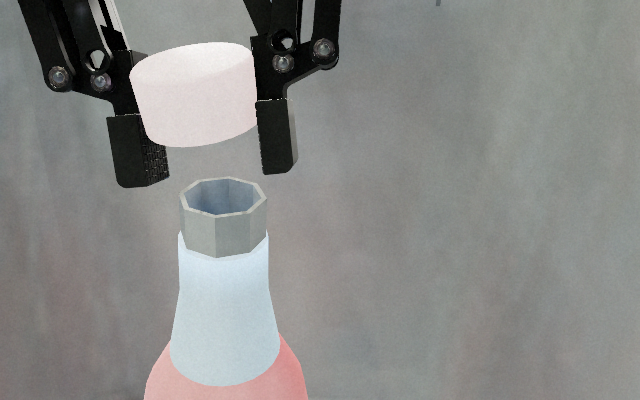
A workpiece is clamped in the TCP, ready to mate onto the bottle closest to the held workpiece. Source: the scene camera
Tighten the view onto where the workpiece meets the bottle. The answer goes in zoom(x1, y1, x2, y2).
zoom(100, 20, 340, 260)
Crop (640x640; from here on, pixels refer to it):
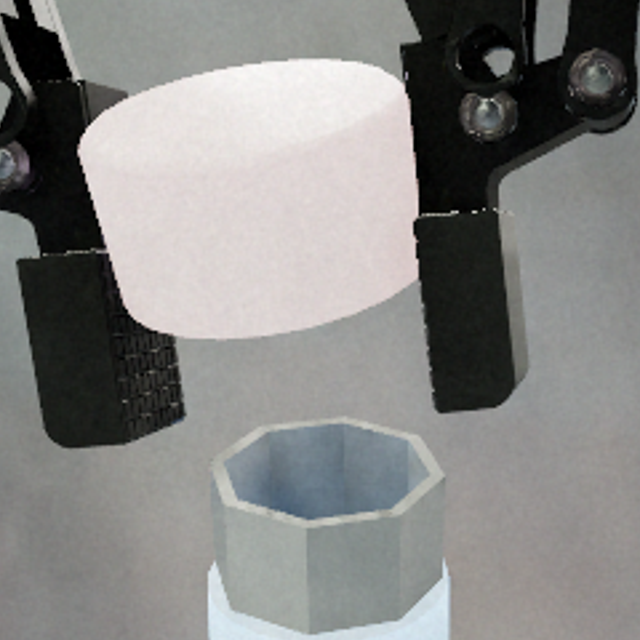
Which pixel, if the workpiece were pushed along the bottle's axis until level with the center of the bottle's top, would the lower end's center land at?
[288, 469]
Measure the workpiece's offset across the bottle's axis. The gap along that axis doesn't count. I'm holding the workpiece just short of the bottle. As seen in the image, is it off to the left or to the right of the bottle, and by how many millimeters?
To the left, 4.0 mm
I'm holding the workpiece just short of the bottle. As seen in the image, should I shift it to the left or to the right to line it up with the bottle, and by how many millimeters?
To the right, 4.0 mm
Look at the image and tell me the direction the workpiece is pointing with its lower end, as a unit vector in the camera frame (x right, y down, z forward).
[0.10, 0.84, 0.53]
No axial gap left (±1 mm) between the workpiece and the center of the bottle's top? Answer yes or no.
no
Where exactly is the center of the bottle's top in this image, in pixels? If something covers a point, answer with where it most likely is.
[327, 468]
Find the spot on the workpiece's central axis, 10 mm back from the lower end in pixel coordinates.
[257, 169]
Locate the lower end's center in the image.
[280, 268]
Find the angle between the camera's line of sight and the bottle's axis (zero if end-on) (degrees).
61.7
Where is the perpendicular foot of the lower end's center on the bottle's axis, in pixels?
[323, 267]
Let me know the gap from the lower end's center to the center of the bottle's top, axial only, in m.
0.0222
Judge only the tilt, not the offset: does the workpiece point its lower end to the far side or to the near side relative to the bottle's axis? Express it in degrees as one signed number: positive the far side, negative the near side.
2.1
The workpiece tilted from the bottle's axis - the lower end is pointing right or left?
right
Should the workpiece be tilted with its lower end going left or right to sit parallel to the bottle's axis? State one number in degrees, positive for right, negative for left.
-10.3
